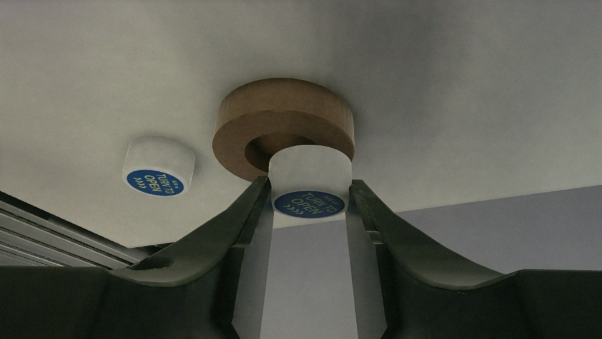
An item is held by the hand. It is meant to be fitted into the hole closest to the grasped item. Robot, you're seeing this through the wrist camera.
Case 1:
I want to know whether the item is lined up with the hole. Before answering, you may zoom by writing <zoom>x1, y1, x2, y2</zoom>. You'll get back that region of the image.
<zoom>180, 10, 450, 280</zoom>
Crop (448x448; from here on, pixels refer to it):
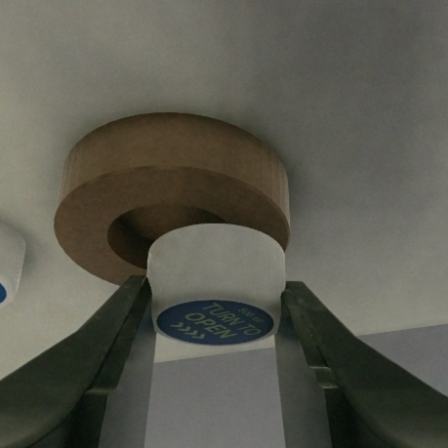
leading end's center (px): [216, 258]
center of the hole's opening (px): [172, 241]
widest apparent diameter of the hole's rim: 130 px
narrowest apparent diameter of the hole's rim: 70 px
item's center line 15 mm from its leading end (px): [215, 320]
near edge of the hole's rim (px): [171, 203]
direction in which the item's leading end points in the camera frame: [0.03, -0.89, 0.46]
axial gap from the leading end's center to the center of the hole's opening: 8.8 mm
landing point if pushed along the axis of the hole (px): [216, 225]
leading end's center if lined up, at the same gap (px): [170, 273]
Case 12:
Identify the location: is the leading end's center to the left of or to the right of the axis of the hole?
right
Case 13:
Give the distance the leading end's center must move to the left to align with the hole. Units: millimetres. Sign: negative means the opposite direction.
10.3
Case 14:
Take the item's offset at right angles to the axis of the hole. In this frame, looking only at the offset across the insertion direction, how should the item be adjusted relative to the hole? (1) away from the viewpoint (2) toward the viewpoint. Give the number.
1
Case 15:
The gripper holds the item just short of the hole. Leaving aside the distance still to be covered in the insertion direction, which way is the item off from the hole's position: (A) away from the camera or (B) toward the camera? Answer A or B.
B
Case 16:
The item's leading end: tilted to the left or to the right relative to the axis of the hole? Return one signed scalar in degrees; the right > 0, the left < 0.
0
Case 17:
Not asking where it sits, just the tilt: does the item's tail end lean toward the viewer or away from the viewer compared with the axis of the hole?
away
